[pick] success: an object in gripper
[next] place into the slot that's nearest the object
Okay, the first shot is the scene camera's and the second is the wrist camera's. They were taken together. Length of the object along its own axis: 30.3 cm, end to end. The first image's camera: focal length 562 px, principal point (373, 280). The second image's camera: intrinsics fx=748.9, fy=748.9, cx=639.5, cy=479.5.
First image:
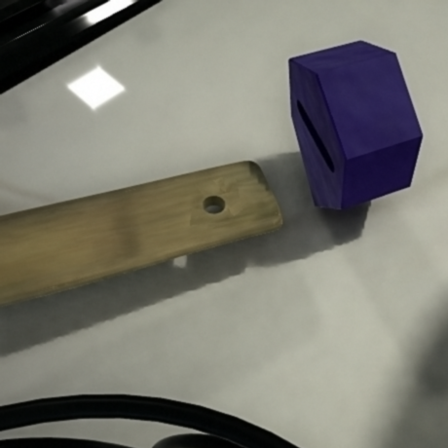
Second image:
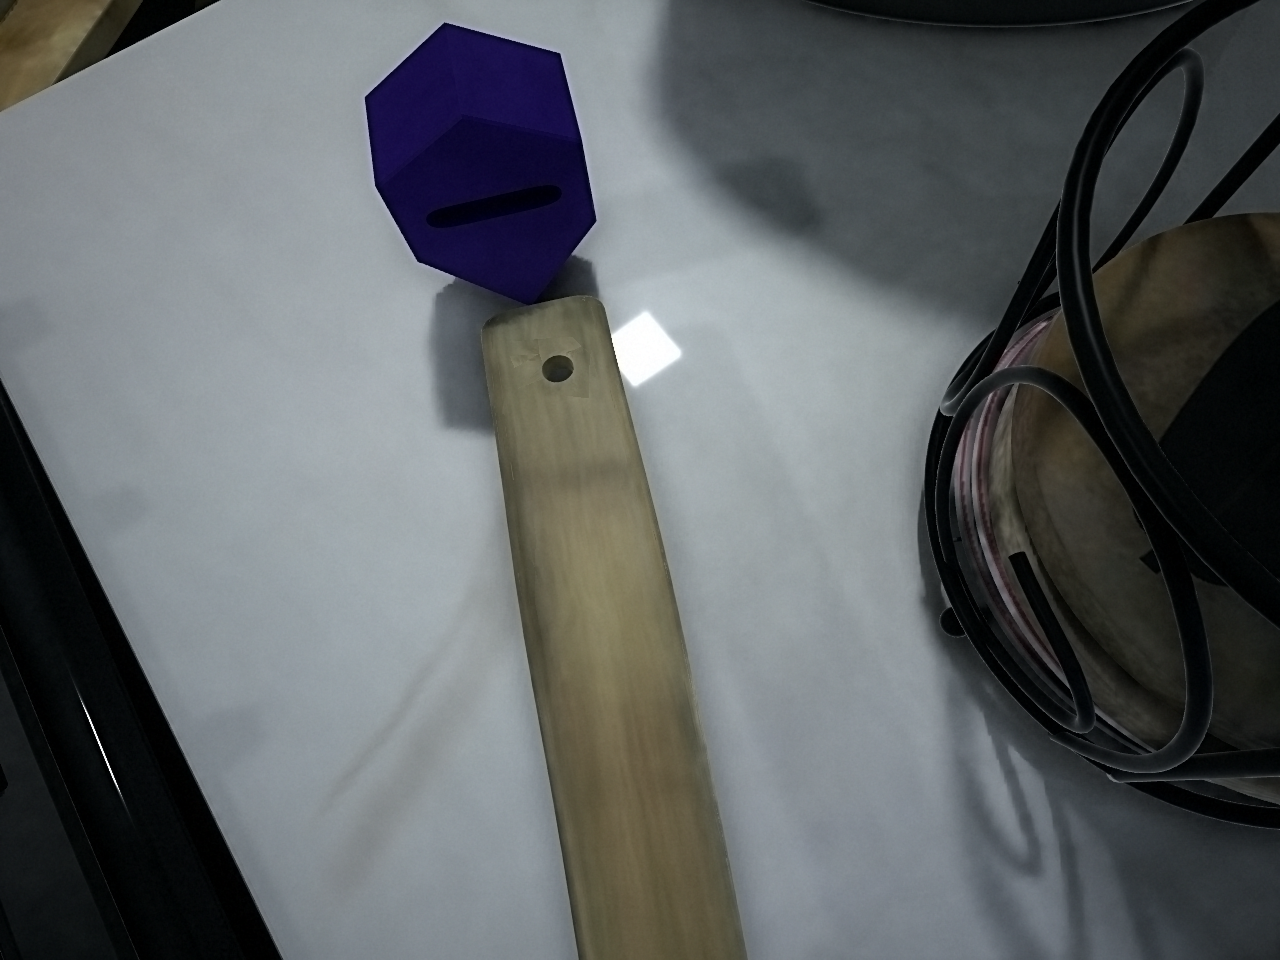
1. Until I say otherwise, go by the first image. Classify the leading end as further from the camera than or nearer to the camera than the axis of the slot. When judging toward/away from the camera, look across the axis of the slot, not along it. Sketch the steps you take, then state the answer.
The first image: leading end at (269, 192), slot at (315, 135)
The second image: leading end at (540, 310), slot at (494, 207)
Let g be the gap along the axis, d the offset away from the first image's camera, and s the offset downward in the first image
s ≈ 11.7 mm
In the first image it looks 18.1 mm out along the axis: 0.96 g + 0.26 d - 0.01 s = 18.1
In the second image it looks 5.5 mm across the axis (right is positive): -0.51 d + 0.86 s = 5.5
Solving: g = 16.6 mm, d = 8.9 mm
=> Further
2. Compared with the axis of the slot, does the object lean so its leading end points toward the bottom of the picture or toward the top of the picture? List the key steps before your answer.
Leading end at (269, 192)
50 mm back along its center line: (93, 235)
If it were straight, that would be at (99, 246)
The difference has a component of 13.1 px toward the top of the picture
At about 3.75 px/mm, that's 13.1 / 3.75 = 3.5 mm
Its rear end leans asin(3.5 / 50) = 4° that way, so its leading end points toward the bottom of the picture
=> Down
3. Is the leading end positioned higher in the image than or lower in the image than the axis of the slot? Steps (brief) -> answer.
Leading end at (269, 192), slot at (315, 135)
Gap along the axis ≈ 16.4 mm
Pushed straight in, it lands at (319, 176)
Its miss has a component of 40.1 px toward the bottom of the picture
Scale that way ≈ 3.41 px/mm
Offset = 40.1 / 3.41 = 11.8 mm
=> Lower
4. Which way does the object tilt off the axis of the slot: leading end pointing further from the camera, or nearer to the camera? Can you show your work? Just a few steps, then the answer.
If it were straight, the object would be seen about 81° from end-on
It's seen about 75° from end-on
Its rear end leans 81 - 75 = 6° nearer to the camera, so its leading end points further from the camera
=> Further
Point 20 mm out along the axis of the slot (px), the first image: (249, 155)
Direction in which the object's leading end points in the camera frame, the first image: [0.88, -0.29, 0.38]
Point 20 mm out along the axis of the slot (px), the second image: (509, 288)
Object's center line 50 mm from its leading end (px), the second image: (581, 520)
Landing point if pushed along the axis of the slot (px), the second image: (527, 247)
